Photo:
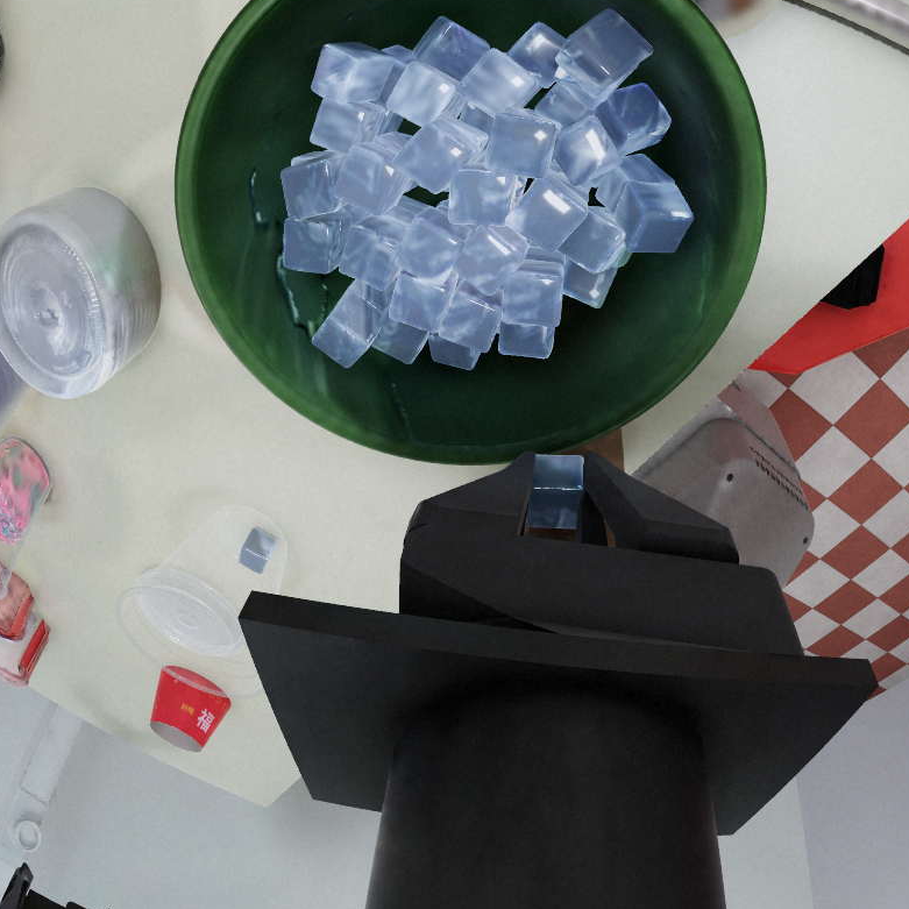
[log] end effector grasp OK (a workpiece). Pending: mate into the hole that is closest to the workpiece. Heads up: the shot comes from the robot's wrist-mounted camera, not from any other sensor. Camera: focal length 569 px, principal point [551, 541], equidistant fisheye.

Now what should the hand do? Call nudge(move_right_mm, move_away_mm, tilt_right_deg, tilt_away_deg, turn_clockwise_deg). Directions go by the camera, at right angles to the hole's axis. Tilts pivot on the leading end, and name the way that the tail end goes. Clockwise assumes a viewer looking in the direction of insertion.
nudge(0.0, 0.2, 2, 4, 1)
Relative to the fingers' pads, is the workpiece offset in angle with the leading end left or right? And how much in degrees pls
right, 8 deg
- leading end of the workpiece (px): [555, 510]
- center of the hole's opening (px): [555, 515]
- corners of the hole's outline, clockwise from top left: [529, 495], [585, 498], [584, 536], [524, 532]
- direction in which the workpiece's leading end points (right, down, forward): [0.00, 0.66, 0.75]
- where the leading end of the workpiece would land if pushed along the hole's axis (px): [555, 515]
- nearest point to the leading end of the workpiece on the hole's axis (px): [555, 510]
